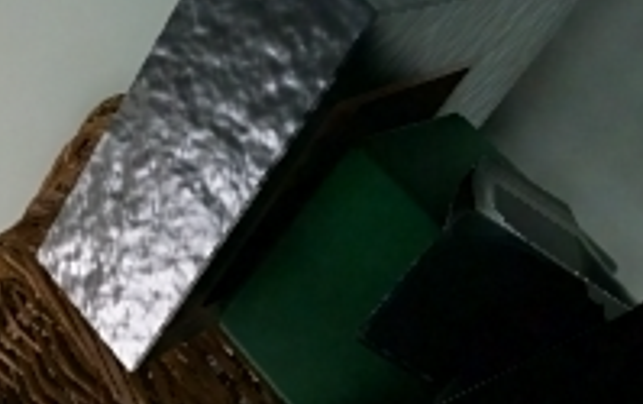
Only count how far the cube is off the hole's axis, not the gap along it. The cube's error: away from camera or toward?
Away from the camera.
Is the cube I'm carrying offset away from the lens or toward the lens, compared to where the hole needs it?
It's offset away from the lens.
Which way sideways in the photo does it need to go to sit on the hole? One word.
right
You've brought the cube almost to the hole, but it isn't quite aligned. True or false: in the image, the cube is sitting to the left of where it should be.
True
